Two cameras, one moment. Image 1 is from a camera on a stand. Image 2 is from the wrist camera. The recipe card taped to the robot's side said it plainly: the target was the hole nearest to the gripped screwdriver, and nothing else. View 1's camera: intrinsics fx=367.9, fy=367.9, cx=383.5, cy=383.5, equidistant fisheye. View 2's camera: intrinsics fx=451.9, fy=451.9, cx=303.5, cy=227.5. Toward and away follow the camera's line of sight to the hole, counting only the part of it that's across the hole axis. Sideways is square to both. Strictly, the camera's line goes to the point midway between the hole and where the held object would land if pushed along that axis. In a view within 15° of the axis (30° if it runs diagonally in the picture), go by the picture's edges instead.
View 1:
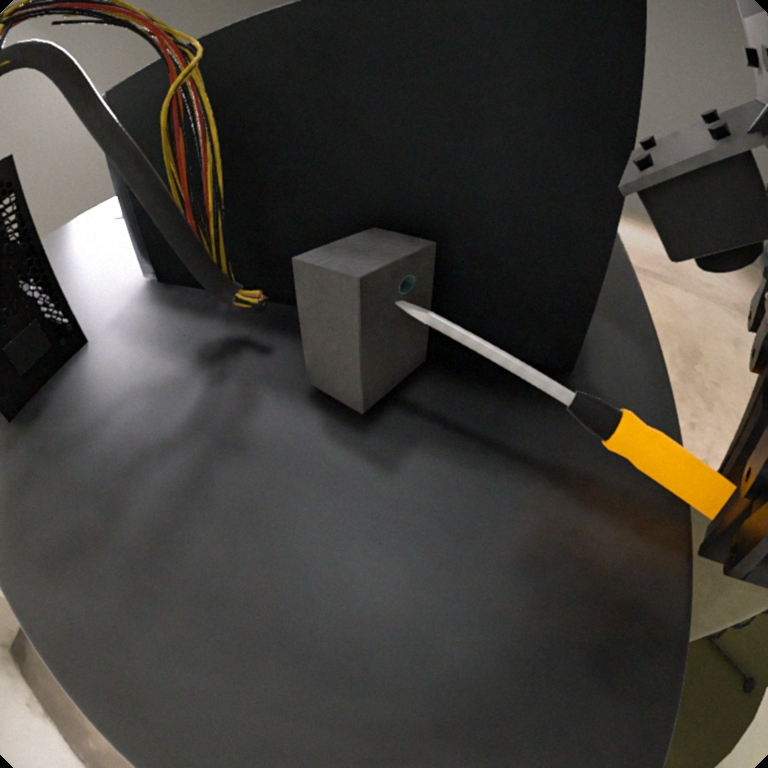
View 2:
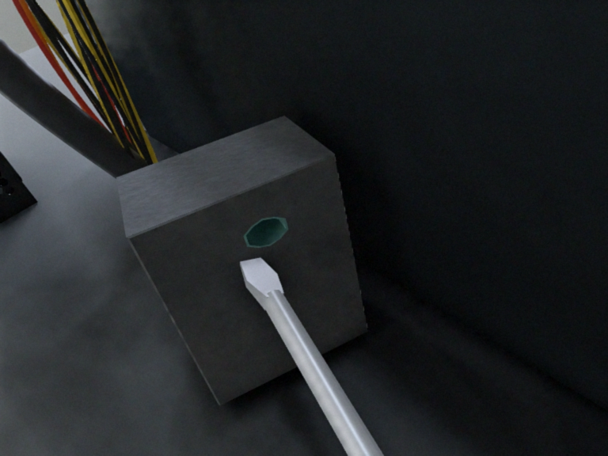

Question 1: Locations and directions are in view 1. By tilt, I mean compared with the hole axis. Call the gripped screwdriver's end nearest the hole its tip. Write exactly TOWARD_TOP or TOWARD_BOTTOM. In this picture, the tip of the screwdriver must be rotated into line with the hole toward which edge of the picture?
TOWARD_BOTTOM

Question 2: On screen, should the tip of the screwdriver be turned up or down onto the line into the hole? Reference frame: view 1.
down

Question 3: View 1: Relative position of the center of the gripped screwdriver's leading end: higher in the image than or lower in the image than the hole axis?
Lower

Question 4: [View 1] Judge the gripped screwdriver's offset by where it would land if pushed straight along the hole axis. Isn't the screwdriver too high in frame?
No

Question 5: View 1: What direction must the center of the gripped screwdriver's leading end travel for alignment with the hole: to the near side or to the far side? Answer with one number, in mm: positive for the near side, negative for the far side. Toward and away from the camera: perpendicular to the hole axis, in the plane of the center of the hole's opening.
-2

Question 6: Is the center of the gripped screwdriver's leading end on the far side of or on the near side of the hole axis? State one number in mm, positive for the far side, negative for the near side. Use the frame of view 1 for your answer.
-2

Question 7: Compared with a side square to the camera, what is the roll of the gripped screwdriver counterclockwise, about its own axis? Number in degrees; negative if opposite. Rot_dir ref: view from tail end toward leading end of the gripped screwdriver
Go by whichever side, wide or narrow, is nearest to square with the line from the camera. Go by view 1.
16.9

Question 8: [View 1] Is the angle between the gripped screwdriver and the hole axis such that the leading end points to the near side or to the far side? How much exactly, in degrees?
Near side, 6.8°

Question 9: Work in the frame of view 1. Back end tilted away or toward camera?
away
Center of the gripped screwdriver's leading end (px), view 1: (398, 302)
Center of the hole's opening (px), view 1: (407, 284)
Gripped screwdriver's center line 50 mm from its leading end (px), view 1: (515, 366)
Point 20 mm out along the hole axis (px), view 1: (452, 299)
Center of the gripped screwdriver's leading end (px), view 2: (250, 260)
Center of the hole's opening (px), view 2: (266, 232)
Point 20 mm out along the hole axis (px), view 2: (298, 280)
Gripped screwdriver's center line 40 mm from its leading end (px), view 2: (334, 402)
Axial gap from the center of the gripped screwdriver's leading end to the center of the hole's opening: 1 mm
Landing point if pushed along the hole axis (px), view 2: (249, 259)
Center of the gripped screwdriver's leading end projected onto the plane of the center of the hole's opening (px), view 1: (397, 301)
